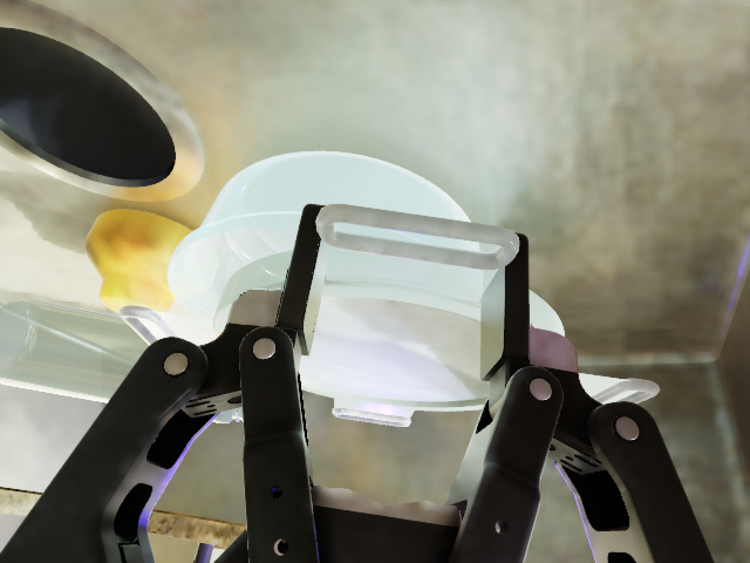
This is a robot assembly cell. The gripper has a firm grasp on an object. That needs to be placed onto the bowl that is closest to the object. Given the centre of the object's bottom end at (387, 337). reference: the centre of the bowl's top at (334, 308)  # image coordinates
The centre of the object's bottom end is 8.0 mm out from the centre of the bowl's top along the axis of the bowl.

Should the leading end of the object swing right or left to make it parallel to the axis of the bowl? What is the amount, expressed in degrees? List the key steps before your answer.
Leading end at (387, 337)
10 mm back along its center line: (385, 357)
If it were straight, that would be at (385, 357)
The difference has a component of 0.1 px right
At about 2.22 px/mm, that's 0.1 / 2.22 = 0.0 mm
Its tail end leans asin(0.0 / 10) = 0° that way
=> 0°
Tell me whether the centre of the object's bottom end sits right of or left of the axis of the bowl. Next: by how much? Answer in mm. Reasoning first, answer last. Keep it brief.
Leading end at (387, 337), bowl at (334, 308)
Gap along the axis ≈ 8.0 mm
Pushed straight on, it lands at (389, 321)
Its miss has a component of 56.3 px right
Scale that way ≈ 2.16 px/mm
Offset = 56.3 / 2.16 = 26.1 mm
=> 26.1 mm right
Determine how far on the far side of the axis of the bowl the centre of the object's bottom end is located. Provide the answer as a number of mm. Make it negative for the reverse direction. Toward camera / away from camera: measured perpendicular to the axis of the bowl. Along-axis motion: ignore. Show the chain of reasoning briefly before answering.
Leading end at (387, 337), bowl at (334, 308)
Gap along the axis ≈ 8.0 mm
Pushed straight on, it lands at (389, 321)
Its miss has a component of 4.5 px farther from the camera
Scale that way ≈ 0.89 px/mm
Offset = 4.5 / 0.89 = 5.1 mm
=> 5.1
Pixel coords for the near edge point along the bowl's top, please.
(337, 214)
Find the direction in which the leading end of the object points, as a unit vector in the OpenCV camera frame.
[0.13, -0.87, 0.48]
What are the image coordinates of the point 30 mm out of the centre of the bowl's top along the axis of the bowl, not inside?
(322, 371)
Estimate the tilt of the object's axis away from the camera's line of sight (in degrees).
68
